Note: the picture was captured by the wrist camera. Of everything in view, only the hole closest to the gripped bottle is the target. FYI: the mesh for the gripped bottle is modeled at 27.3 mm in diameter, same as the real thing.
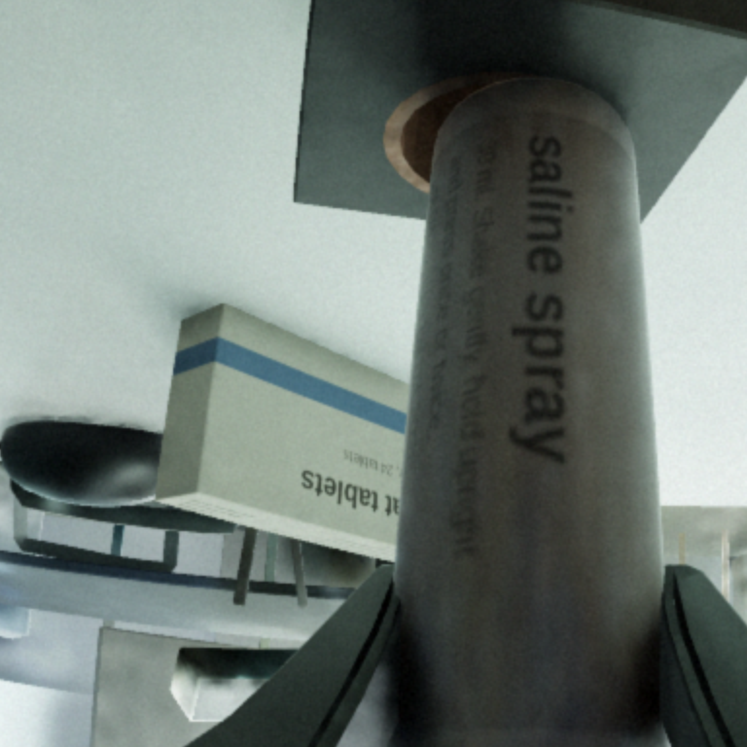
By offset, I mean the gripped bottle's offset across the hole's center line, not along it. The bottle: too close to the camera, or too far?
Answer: Too close

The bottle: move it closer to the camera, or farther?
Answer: Farther

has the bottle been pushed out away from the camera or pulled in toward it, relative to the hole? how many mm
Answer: pulled in toward the camera, 4 mm

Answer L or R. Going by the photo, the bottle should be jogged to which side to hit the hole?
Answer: L

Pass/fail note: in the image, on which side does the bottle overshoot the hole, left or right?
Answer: Right

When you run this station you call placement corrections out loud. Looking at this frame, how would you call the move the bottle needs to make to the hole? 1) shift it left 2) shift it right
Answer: 1

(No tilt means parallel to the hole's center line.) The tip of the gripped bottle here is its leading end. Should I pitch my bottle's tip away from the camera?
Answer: No.

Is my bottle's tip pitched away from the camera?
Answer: Yes.
